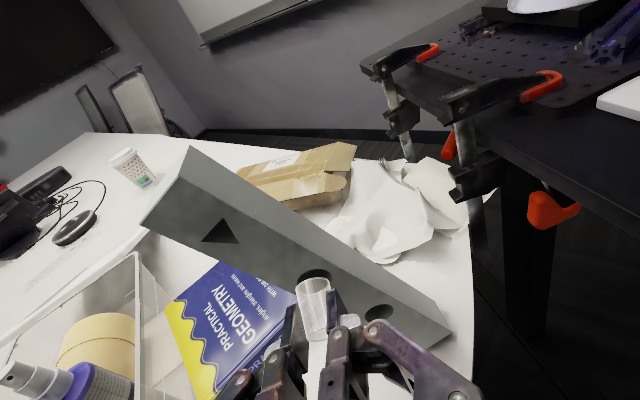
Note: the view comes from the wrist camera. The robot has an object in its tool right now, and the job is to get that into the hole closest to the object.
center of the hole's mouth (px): [314, 281]
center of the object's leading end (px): [312, 286]
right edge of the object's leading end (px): [329, 281]
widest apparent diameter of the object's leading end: 35 px
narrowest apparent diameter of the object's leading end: 16 px
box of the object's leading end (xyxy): [295, 277, 329, 294]
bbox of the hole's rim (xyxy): [296, 268, 332, 293]
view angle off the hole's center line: 51°
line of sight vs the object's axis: 64°
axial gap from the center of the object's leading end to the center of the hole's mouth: 0.3 cm
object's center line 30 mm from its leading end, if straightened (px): [320, 324]
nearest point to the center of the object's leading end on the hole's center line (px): [315, 285]
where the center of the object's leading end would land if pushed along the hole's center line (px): [311, 282]
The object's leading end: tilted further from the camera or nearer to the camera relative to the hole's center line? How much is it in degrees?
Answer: nearer, 12°
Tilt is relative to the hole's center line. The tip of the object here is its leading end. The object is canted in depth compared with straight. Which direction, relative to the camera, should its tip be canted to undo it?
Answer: Away from the camera
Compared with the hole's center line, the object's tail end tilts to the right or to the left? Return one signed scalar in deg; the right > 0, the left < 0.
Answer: +1
